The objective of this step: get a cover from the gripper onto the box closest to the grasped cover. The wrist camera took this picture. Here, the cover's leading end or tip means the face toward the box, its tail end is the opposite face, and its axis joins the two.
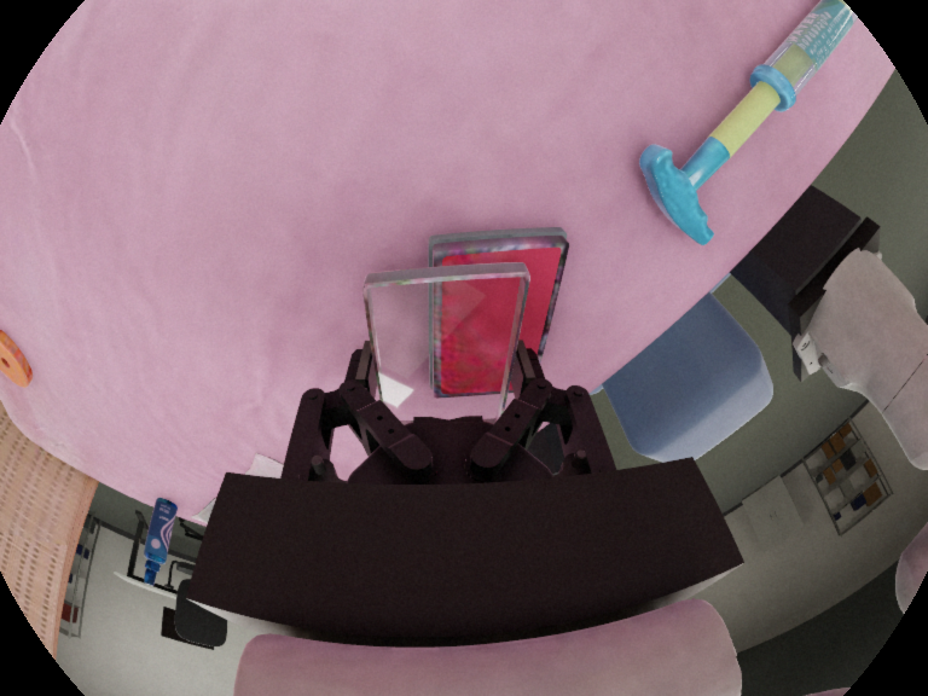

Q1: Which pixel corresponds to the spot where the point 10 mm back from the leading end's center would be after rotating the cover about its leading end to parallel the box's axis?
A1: (444, 370)
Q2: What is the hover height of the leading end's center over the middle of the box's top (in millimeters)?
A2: 15.6 mm
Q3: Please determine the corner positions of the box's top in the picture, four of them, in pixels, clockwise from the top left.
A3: (430, 244), (570, 245), (533, 391), (433, 399)
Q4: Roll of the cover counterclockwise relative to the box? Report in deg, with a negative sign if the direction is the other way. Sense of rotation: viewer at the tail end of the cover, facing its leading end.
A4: -0.2
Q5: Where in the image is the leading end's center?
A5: (443, 358)
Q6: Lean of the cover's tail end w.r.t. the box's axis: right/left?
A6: Left
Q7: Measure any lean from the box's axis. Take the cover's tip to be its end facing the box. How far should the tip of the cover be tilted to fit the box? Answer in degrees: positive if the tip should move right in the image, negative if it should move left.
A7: -3.3°
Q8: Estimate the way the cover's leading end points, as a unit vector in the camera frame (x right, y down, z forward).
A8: [-0.07, -0.68, 0.73]
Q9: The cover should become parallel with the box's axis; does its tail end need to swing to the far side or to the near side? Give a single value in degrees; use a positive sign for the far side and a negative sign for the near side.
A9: +0.8
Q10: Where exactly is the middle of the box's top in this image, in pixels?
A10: (493, 332)
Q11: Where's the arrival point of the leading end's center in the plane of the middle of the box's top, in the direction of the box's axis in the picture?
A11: (441, 340)
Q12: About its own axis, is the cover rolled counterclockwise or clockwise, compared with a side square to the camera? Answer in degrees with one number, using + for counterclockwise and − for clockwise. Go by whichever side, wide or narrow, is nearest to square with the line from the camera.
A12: -1.9
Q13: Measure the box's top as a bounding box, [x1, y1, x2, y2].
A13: [430, 244, 570, 399]
